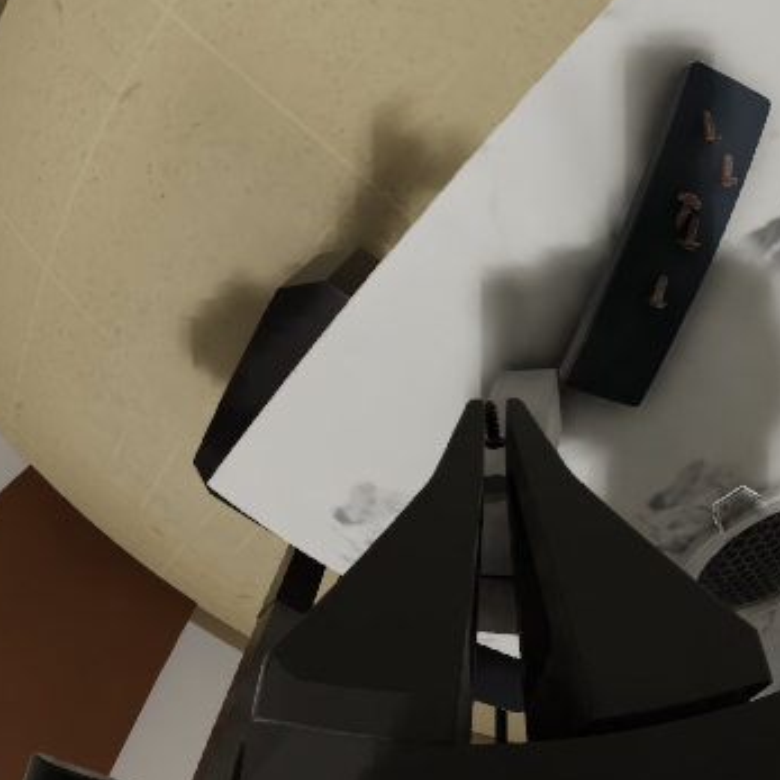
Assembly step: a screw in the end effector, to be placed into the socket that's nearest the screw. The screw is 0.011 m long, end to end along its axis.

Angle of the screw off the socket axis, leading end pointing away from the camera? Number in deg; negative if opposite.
-19.6
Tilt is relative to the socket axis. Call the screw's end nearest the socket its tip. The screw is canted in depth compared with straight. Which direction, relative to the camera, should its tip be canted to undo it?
Away from the camera
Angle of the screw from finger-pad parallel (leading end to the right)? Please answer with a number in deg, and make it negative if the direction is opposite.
+7.6
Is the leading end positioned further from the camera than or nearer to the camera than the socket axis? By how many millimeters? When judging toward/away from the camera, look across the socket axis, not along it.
7.2 mm nearer
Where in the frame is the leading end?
(495, 447)
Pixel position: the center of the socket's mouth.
(491, 488)
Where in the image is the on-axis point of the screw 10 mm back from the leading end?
(489, 405)
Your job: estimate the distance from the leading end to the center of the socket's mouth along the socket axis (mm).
18.7
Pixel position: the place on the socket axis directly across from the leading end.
(481, 431)
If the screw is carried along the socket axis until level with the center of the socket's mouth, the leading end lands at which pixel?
(504, 504)
